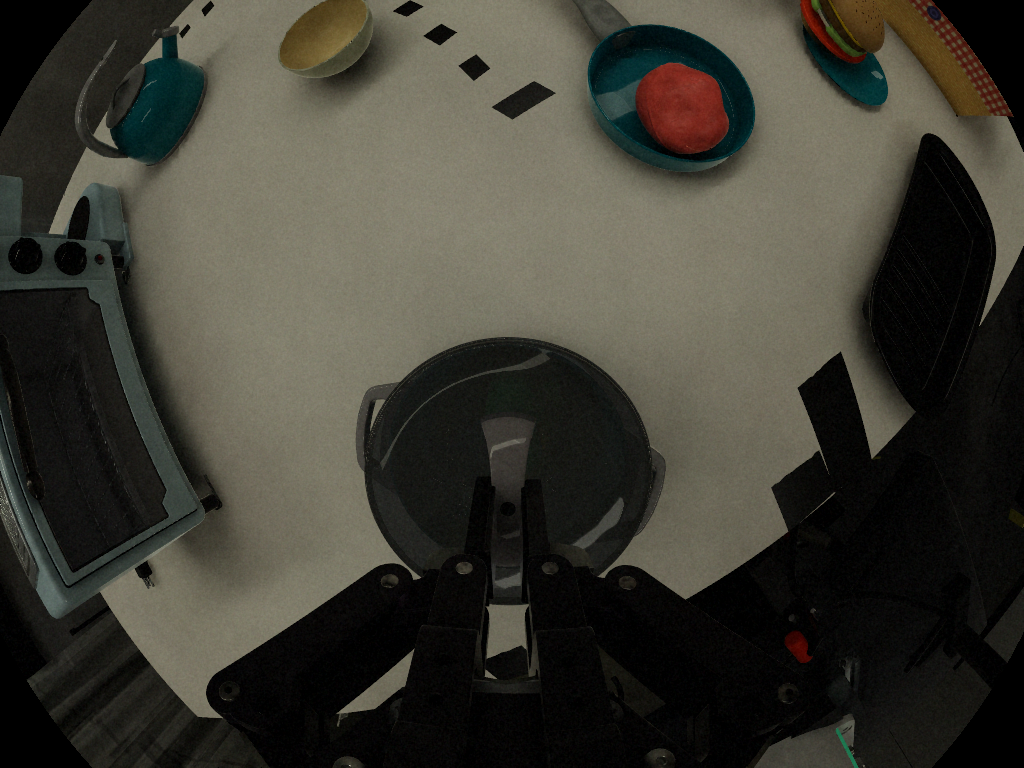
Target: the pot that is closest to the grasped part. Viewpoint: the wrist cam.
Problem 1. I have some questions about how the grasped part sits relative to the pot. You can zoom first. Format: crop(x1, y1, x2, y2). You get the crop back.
crop(230, 150, 790, 710)
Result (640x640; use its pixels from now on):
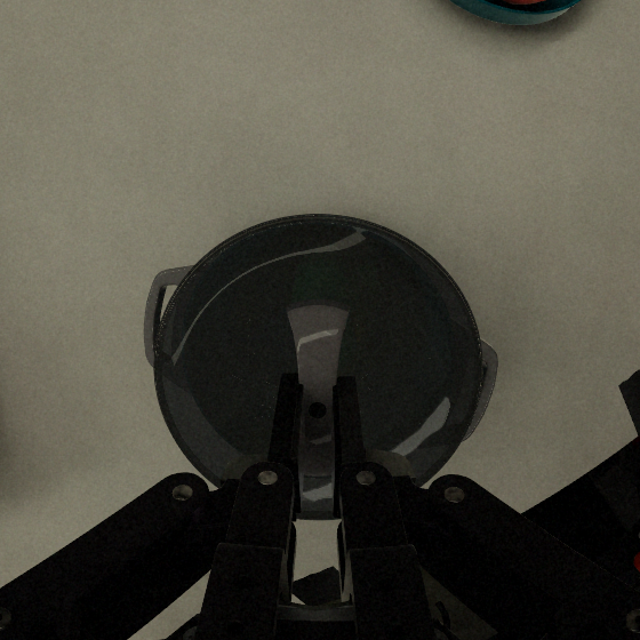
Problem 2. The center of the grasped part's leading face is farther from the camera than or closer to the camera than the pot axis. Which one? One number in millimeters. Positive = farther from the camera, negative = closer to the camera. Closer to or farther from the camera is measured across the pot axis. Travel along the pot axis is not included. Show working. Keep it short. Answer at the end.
Leading end at [318, 384], pot at [313, 363]
Gap along the axis ≈ 27.4 mm
Pushed straight on, it lands at [325, 356]
Its miss has a component of 10.8 px closer to the camera
Scale that way ≈ 2.35 px/mm
Offset = 10.8 / 2.35 = 4.6 mm
Answer: -4.6
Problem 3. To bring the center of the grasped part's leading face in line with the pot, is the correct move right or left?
Left
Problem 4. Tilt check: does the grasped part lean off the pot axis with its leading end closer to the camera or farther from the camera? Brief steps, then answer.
If it were straight, the grasped part would be seen about 25° from end-on
It's seen about 23° from end-on
Its rear end leans 25 - 23 = 2° closer to the camera, so its leading end points farther from the camera
Answer: Farther
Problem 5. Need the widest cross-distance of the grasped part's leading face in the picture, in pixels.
325 px
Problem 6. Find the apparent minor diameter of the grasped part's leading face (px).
300 px
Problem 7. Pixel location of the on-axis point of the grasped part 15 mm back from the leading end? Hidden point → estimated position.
[317, 404]
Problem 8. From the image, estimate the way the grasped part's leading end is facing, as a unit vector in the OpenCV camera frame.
[0.00, -0.14, 0.99]
